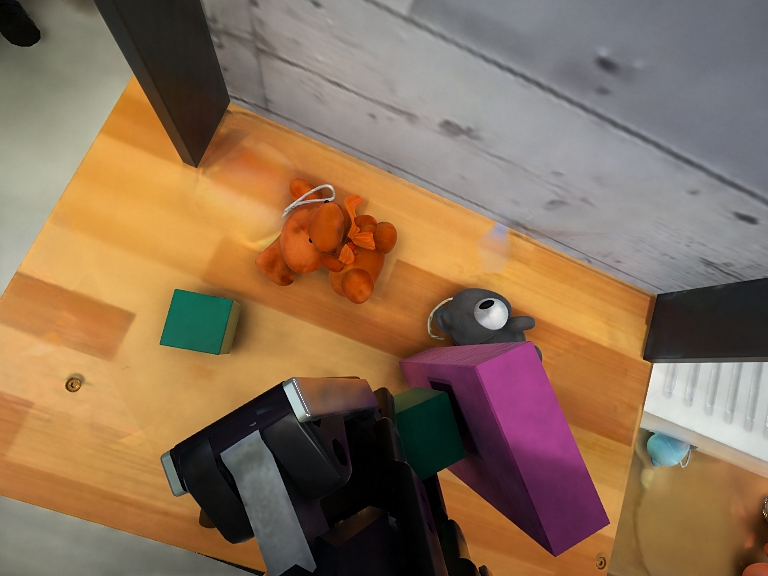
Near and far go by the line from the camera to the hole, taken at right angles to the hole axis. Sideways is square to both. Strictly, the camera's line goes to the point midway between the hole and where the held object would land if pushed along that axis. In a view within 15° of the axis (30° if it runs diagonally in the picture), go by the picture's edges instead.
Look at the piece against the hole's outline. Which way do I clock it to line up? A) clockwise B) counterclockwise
B

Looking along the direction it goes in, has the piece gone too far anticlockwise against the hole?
No

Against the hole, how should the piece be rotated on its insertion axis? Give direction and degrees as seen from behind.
Anticlockwise 5°

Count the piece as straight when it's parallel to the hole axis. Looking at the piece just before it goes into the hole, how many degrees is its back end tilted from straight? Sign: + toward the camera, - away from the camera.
+12°

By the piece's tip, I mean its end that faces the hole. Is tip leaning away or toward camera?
away

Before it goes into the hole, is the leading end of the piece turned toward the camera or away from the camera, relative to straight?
away

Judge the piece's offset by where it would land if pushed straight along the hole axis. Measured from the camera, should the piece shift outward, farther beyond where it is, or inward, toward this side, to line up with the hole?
Inward
